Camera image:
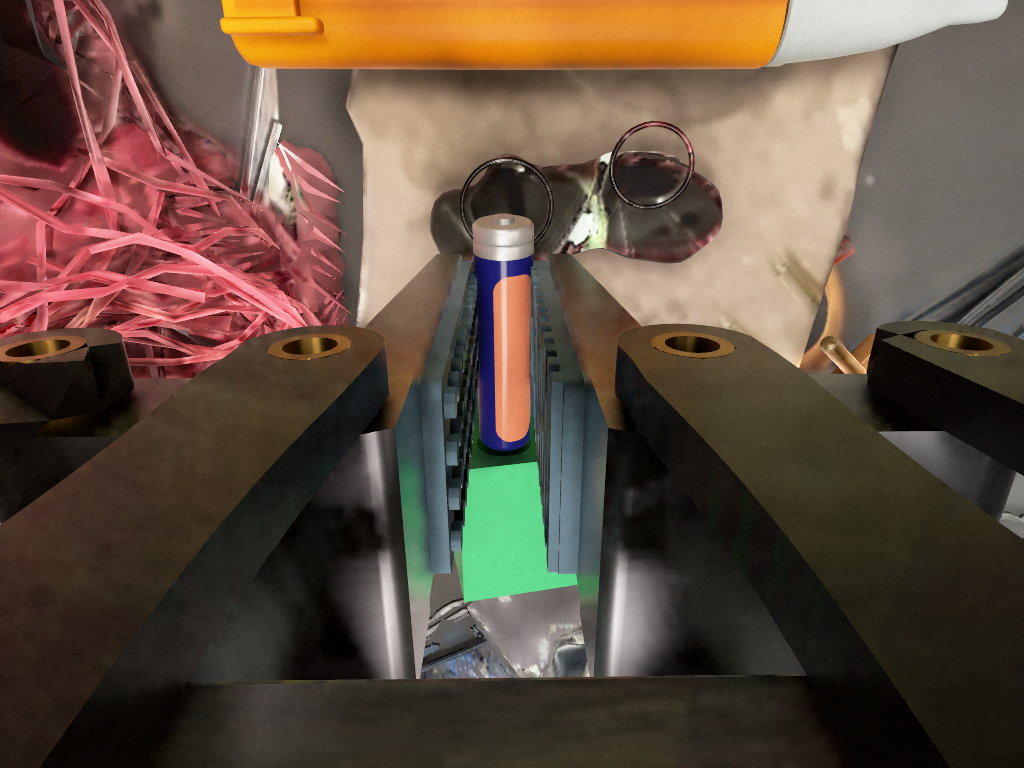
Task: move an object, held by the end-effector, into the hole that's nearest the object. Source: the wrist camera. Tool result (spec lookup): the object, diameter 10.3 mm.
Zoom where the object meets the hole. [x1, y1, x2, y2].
[370, 220, 690, 540]
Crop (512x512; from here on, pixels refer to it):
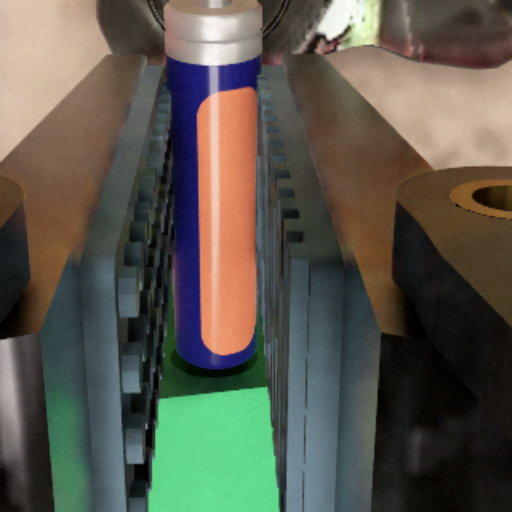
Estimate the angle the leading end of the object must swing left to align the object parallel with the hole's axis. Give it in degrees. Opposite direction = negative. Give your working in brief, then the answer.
Leading end at [216, 347]
30 mm back along its center line: [214, 124]
If it were straight, that would be at [213, 113]
The difference has a component of 0.3 px right
At about 8.88 px/mm, that's 0.3 / 8.88 = 0.0 mm
Its rear end leans asin(0.0 / 30) = 0° that way
Final answer: 0
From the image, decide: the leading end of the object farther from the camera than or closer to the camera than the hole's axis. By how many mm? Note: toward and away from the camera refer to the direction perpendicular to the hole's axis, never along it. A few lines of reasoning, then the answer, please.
Leading end at [216, 347], hole at [214, 356]
Gap along the axis ≈ 2.4 mm
Pushed straight in, it lands at [216, 365]
Its miss has a component of 8.5 px closer to the camera
Scale that way ≈ 3.65 px/mm
Offset = 8.5 / 3.65 = 2.3 mm
Final answer: closer, 2.3 mm
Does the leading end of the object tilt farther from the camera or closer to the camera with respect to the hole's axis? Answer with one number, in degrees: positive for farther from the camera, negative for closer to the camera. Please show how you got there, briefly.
If it were straight, the object would be seen about 63° from end-on
It's seen about 55° from end-on
Its rear end leans 63 - 55 = 8° closer to the camera, so its leading end points farther from the camera
Final answer: 8
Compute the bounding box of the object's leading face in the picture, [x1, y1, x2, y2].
[175, 325, 257, 371]
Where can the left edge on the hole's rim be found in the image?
[170, 357]
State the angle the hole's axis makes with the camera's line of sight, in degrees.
63°
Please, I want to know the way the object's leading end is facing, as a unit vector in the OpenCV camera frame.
[0.00, 0.87, 0.50]
